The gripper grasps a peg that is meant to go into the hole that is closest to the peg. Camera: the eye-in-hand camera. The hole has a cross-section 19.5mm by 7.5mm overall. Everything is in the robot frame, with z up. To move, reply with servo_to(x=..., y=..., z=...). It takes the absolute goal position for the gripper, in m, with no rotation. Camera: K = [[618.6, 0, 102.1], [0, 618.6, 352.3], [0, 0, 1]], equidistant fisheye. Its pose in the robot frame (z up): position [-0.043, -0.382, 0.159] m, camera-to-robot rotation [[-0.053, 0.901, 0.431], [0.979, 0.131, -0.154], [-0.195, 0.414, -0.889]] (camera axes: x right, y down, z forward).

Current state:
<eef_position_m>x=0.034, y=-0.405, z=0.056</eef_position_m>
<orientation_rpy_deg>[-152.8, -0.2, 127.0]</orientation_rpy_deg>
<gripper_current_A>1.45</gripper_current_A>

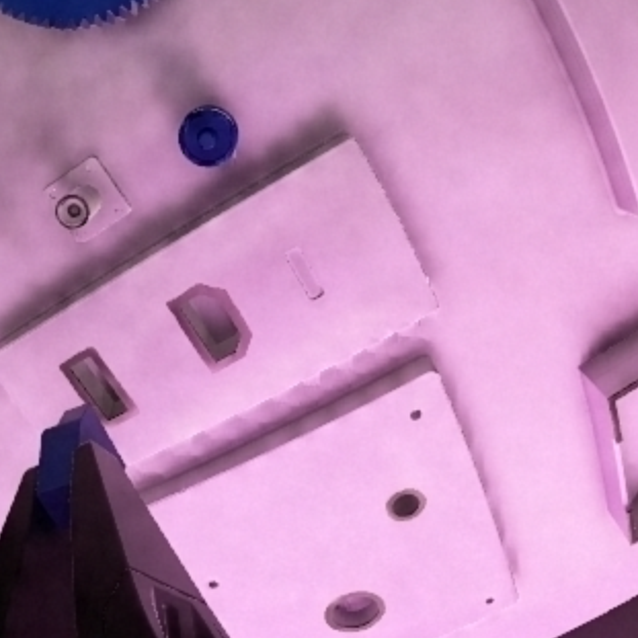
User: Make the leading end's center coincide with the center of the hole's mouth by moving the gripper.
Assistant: servo_to(x=0.039, y=-0.411, z=0.024)
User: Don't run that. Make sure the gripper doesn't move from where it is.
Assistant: servo_to(x=0.034, y=-0.405, z=0.056)
